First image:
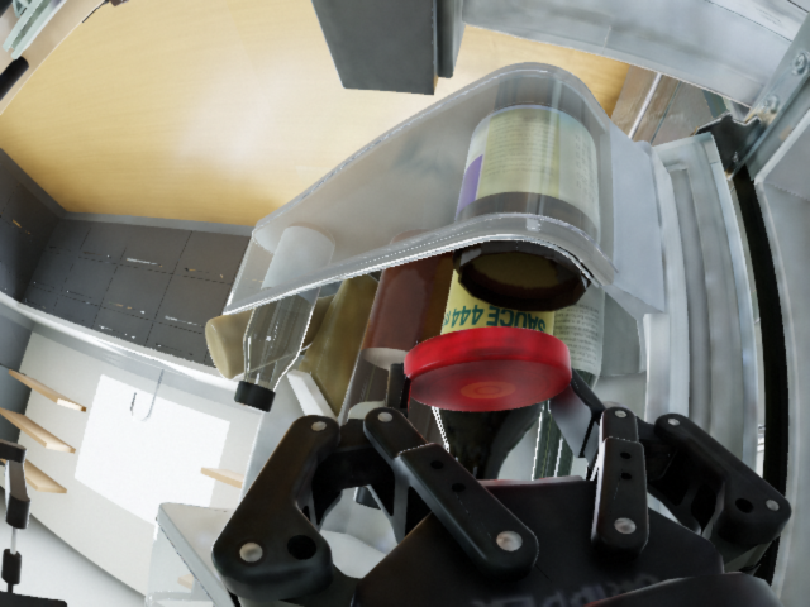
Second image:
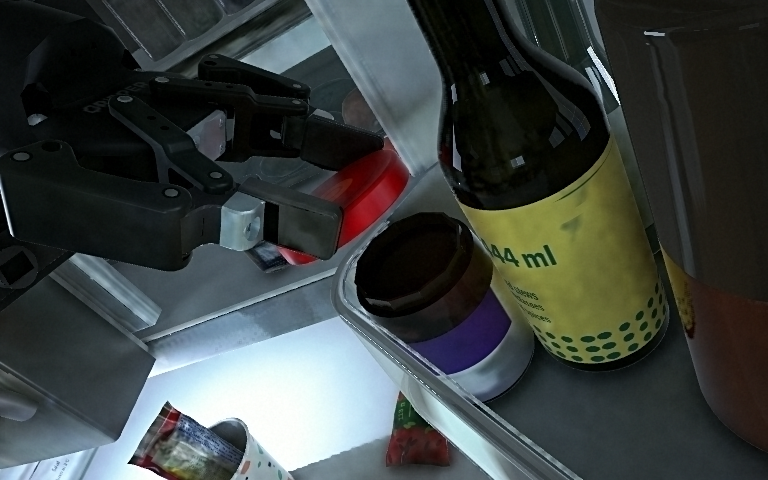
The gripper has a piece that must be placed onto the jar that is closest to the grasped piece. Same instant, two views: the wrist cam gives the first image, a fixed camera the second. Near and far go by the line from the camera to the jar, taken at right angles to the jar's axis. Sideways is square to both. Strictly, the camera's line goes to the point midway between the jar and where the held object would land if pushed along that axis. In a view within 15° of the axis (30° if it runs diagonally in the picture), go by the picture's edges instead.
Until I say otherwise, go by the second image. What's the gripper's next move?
Swing the piece's rear end 2° right and 13° closer to the camera, pivoting on its leading end. Move the piece 11.1 mm right and 6.4 mm farther from the camera. Then guide it straight on.
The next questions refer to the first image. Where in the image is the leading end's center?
(486, 363)
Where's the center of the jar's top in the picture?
(520, 286)
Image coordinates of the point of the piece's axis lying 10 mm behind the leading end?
(488, 388)
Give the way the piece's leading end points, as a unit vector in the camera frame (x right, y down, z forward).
[0.03, -0.86, 0.50]
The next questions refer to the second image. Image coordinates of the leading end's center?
(347, 214)
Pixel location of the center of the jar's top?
(405, 253)
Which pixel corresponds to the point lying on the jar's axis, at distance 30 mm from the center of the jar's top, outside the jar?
(374, 208)
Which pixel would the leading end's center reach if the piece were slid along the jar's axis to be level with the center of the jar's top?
(390, 273)
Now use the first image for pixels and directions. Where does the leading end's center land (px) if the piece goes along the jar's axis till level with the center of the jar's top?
(500, 274)
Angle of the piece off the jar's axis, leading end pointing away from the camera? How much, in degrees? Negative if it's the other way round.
6
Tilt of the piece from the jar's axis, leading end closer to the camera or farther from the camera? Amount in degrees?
6° farther
